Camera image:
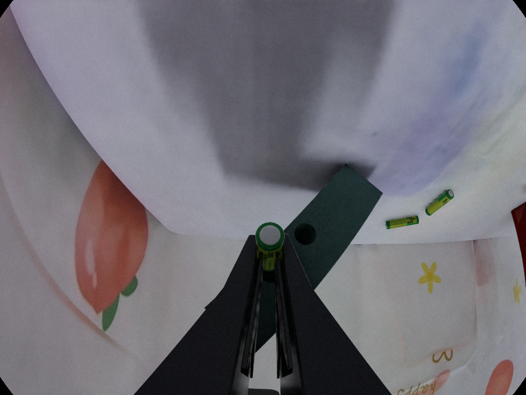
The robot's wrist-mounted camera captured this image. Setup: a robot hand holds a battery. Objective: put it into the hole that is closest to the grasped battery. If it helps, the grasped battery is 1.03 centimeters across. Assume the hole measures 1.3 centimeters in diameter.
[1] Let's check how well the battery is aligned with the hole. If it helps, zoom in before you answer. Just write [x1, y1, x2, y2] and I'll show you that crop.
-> [200, 200, 300, 300]
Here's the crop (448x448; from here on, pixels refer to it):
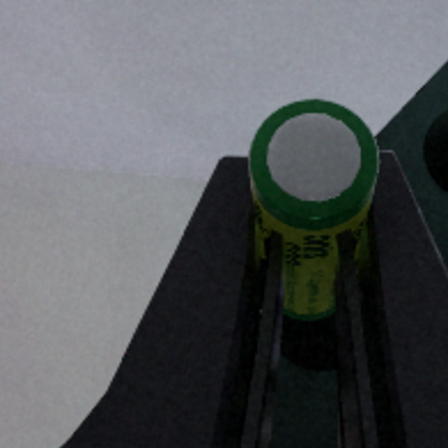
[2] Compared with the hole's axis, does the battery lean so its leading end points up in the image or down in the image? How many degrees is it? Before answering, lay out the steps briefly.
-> Leading end at (307, 280)
30 mm back along its center line: (311, 207)
If it were straight, that would be at (334, 215)
The difference has a component of 7.8 px up in the image
At about 10.63 px/mm, that's 7.8 / 10.63 = 0.7 mm
Its back end leans asin(0.7 / 30) = 1° that way, so its leading end points down in the image
Answer: down, 1°
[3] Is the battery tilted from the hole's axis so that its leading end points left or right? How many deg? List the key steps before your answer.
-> Leading end at (307, 280)
30 mm back along its center line: (311, 207)
If it were straight, that would be at (334, 215)
The difference has a component of 22.9 px left
At about 11.0 px/mm, that's 22.9 / 11.0 = 2.1 mm
Its back end leans asin(2.1 / 30) = 4° that way, so its leading end points right
Answer: right, 4°
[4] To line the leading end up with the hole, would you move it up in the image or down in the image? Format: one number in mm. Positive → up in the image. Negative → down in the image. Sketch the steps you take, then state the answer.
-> Leading end at (307, 280), hole at (321, 317)
Gap along the axis ≈ 0.2 mm
Pushed straight in, it lands at (307, 280)
Its miss has a component of 36.2 px up in the image
Scale that way ≈ 8.2 px/mm
Offset = 36.2 / 8.2 = 4.4 mm
Answer: -4.4
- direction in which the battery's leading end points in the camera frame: [0.01, 0.50, 0.87]
